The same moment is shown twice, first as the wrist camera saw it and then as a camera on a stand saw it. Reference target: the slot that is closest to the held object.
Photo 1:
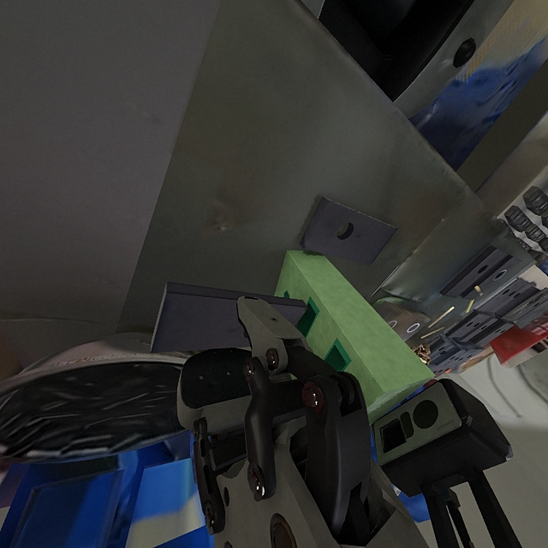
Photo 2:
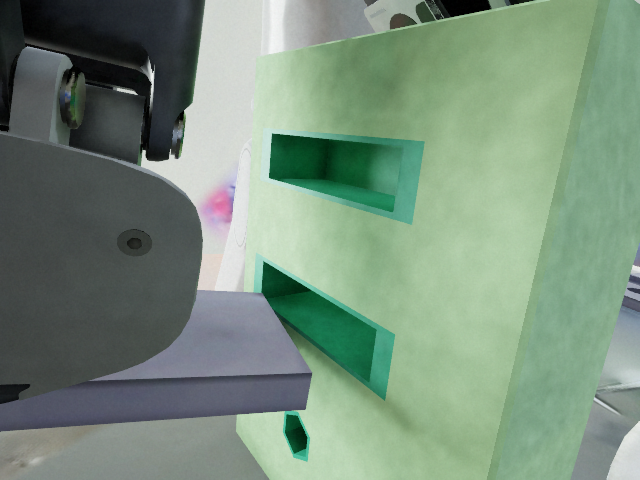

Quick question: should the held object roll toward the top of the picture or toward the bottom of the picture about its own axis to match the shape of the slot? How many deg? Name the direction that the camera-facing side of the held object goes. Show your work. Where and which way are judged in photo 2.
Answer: Across its leading end, its midline runs from x=277, y=355 to x=282, y=324
Matched to the slot, that would run from x=277, y=355 to x=282, y=324
So it's rolled about 0°
So: 0°

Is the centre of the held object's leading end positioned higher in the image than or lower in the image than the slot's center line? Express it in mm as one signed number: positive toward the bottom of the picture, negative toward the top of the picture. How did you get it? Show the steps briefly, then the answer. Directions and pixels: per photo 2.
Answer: Leading end at x=279, y=340, slot at x=307, y=311
Gap along the axis ≈ 7.9 mm
Pushed straight in, it lands at x=303, y=334
Its miss has a component of 21.5 px toward the bottom of the picture
Scale that way ≈ 3.61 px/mm
Offset = 21.5 / 3.61 = 6.0 mm
So: 6.0

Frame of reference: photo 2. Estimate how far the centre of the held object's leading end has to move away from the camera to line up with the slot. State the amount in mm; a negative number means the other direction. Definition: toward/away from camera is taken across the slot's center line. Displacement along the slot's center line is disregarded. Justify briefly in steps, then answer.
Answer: Photo 2: leading end at x=279, y=340, slot at x=307, y=311
Photo 1: leading end at x=291, y=323, slot at x=302, y=329
Let g be the gap along the axis, d the offset away from photo 2's camera, and s the offset downward in photo 2
s ≈ 6.0 mm
In photo 2 it looks 8.9 mm out along the axis: 0.84 g + 0.54 d - 0.02 s = 8.9
In photo 1 it looks -6.4 mm across the axis (down is positive): -0.91 d - 0.42 s = -6.4
Solving: g = 8.0 mm, d = 4.3 mm
So: -4.3

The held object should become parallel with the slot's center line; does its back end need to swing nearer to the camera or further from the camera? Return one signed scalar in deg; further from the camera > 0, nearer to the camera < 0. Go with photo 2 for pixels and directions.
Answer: -11

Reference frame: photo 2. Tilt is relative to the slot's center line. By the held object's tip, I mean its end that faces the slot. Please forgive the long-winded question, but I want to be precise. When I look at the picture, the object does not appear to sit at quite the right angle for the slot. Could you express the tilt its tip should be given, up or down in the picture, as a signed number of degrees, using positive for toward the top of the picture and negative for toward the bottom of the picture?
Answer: +12°
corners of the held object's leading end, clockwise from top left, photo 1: x=302, y=299, x=308, y=307, x=281, y=344, x=277, y=336
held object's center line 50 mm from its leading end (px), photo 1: x=240, y=323
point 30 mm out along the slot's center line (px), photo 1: x=270, y=333
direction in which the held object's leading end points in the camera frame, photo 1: [0.82, 0.14, 0.56]
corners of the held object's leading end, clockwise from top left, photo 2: x=262, y=292, x=312, y=372, x=305, y=409, x=258, y=318
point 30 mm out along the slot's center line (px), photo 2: x=202, y=333
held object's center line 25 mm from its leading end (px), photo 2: x=184, y=341
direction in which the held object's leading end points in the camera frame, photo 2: [0.92, 0.08, 0.38]
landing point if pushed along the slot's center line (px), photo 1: x=299, y=322

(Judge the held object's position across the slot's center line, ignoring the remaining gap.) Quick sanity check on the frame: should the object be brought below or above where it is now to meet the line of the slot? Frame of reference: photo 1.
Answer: Below

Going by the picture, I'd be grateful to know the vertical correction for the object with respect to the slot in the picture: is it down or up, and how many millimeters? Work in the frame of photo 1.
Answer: Down, 6.3 mm
